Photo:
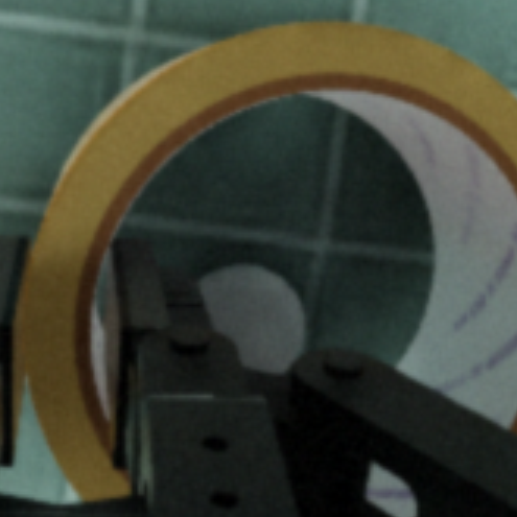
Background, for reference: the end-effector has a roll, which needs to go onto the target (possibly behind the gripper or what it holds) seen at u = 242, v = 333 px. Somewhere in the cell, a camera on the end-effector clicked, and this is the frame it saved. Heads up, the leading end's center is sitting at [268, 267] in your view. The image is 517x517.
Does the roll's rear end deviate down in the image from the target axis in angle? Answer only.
no
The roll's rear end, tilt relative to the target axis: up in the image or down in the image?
up
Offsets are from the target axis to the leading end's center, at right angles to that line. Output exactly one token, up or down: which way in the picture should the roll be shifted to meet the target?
down
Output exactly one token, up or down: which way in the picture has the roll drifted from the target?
up
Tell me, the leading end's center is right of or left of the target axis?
right
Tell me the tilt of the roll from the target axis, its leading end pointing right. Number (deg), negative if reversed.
1
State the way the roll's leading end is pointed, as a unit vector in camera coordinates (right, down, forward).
[0.03, -0.11, 0.99]
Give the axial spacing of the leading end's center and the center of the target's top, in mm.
3.2 mm
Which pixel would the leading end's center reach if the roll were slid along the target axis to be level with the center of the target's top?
[265, 264]
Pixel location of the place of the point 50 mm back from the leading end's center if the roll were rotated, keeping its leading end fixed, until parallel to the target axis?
[327, 346]
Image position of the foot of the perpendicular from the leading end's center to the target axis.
[244, 338]
